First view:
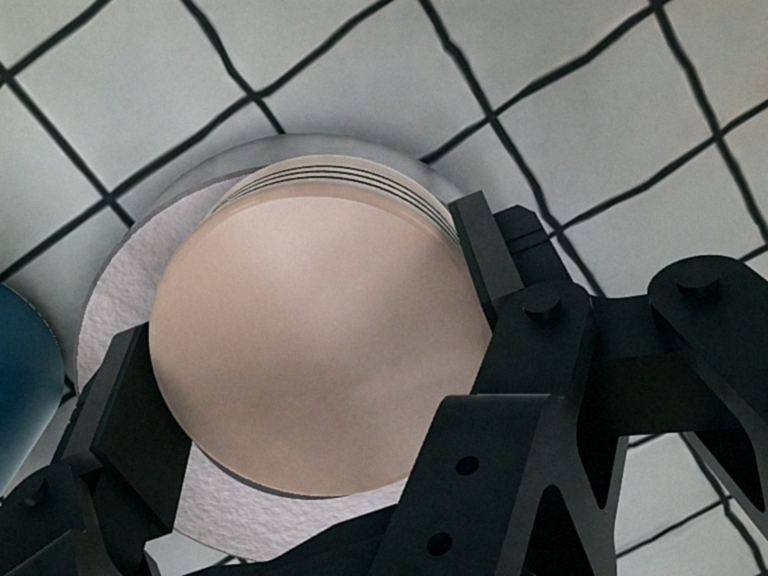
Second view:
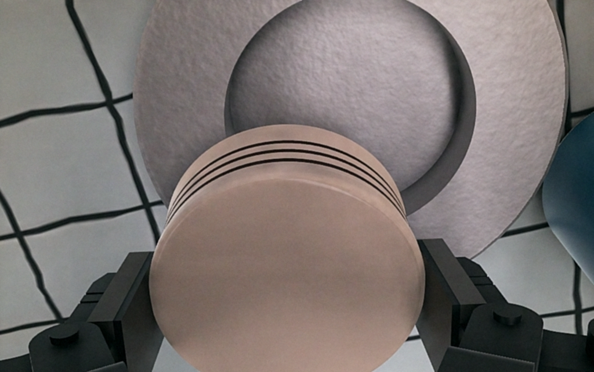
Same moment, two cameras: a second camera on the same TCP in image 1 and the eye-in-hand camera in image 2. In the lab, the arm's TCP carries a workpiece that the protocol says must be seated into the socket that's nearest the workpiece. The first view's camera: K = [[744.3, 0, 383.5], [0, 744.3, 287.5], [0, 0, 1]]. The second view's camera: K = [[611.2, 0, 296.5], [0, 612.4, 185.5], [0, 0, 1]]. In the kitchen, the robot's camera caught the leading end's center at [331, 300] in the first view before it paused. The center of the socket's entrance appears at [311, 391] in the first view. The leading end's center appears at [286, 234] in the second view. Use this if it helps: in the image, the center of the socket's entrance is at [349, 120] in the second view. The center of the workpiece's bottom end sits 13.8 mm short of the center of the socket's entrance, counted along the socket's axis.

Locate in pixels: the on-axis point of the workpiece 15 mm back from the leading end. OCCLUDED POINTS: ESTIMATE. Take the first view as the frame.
[325, 328]
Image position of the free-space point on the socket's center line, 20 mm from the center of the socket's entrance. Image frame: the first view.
[306, 438]
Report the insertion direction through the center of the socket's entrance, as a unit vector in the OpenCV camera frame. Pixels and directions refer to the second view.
[0.00, -0.41, 0.91]
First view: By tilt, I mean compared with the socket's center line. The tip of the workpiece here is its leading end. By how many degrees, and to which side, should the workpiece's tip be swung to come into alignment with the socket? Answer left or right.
2.9 degrees, left
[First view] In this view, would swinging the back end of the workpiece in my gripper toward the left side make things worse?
Yes
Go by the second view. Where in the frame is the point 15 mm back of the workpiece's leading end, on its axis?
[287, 268]
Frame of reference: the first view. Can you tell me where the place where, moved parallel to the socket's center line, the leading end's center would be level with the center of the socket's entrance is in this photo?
[332, 275]
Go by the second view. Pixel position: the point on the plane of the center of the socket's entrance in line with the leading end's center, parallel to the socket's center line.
[287, 211]
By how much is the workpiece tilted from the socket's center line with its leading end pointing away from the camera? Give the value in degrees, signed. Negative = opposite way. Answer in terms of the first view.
2.7
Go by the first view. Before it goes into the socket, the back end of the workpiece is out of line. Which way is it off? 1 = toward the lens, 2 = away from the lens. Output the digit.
1
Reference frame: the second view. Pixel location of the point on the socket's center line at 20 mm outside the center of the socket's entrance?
[356, 147]
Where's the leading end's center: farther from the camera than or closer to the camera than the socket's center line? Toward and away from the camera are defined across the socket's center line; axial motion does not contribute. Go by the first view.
Closer
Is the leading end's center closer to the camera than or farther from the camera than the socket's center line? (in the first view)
Closer
